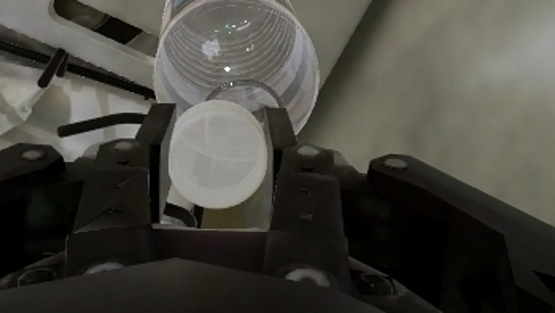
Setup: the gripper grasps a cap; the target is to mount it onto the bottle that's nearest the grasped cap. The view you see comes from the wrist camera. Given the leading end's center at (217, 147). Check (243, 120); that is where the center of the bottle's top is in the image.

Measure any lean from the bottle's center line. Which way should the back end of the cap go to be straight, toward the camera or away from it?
Away from the camera, by 12.0°.

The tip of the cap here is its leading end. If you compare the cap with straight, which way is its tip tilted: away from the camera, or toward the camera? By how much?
Away from the camera, 12.0 degrees

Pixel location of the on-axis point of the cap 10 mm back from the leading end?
(217, 158)

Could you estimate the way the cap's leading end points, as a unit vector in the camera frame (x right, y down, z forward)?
[-0.05, -0.11, 0.99]

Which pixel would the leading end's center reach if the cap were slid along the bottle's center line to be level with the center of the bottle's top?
(215, 122)
